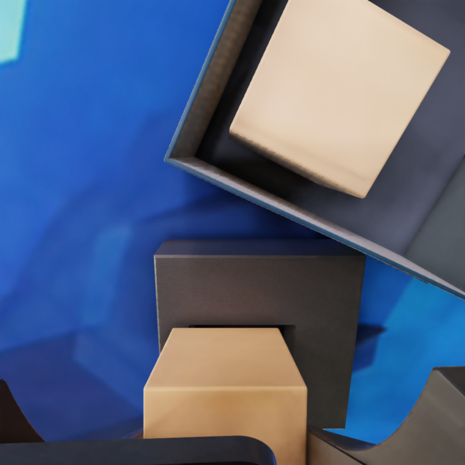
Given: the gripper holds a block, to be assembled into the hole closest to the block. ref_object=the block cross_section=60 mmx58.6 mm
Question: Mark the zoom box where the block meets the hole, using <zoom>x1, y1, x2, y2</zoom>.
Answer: <zoom>110, 195, 380, 465</zoom>
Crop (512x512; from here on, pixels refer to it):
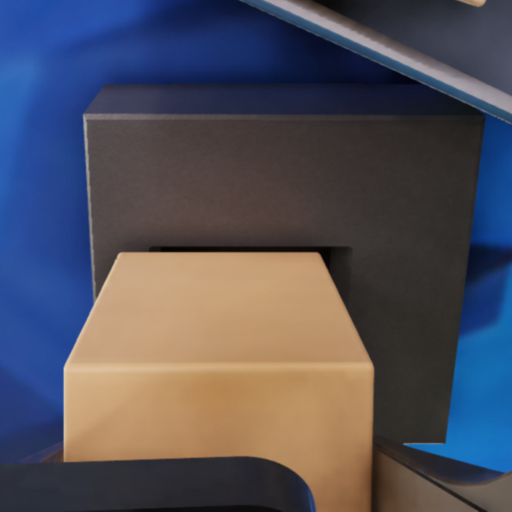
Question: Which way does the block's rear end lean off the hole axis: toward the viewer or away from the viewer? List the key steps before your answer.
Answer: Leading end at (219, 351)
30 mm back along its center line: (218, 417)
If it were straight, that would be at (218, 440)
The difference has a component of 20.2 px toward the viewer
At about 3.38 px/mm, that's 20.2 / 3.38 = 6.0 mm
Its rear end leans asin(6.0 / 30) = 12° that way, so its leading end points away from the viewer
Answer: toward
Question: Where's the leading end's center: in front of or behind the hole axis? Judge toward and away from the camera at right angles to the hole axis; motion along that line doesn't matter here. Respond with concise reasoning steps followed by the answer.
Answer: Leading end at (219, 351), hole at (249, 336)
Gap along the axis ≈ 11.0 mm
Pushed straight in, it lands at (219, 326)
Its miss has a component of 10.5 px toward the viewer
Scale that way ≈ 2.75 px/mm
Offset = 10.5 / 2.75 = 3.8 mm
Answer: in front
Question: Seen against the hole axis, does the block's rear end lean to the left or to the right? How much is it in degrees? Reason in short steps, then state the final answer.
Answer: Leading end at (219, 351)
30 mm back along its center line: (218, 417)
If it were straight, that would be at (218, 440)
The difference has a component of 1.3 px to the right
At about 4.13 px/mm, that's 1.3 / 4.13 = 0.3 mm
Its rear end leans asin(0.3 / 30) = 1° that way, so its leading end points to the left
Answer: 1° right
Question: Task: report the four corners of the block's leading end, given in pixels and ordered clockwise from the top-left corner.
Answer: (118, 251), (320, 251), (317, 450), (118, 451)
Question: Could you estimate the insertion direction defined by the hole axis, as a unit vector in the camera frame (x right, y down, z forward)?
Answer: [-0.02, -0.24, 0.97]
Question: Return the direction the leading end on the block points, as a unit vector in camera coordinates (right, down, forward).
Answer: [-0.02, -0.05, 1.00]
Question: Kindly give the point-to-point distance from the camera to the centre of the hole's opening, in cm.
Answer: 19.9 cm
